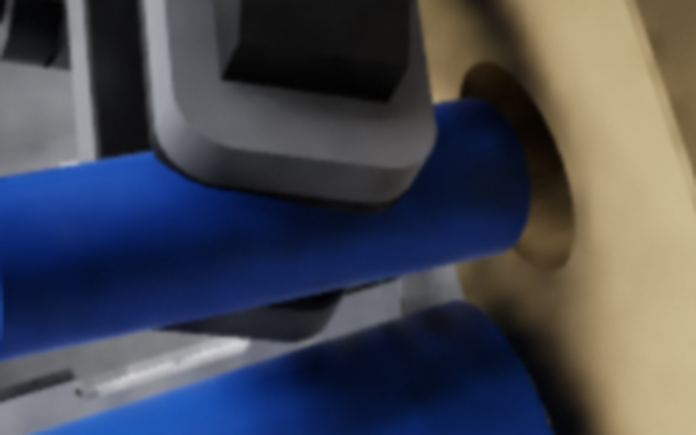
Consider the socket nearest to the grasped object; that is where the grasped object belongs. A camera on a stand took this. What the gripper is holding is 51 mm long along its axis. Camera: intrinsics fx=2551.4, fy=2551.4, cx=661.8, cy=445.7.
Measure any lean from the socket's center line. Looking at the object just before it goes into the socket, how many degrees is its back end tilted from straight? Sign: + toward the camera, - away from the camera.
+11°
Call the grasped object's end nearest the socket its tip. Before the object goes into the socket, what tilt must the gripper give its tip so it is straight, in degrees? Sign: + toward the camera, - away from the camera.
+11°
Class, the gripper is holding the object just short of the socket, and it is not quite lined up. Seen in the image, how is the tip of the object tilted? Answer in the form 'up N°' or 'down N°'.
down 8°
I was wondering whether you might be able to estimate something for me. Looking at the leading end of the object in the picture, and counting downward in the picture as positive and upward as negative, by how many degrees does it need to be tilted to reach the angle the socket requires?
-8°
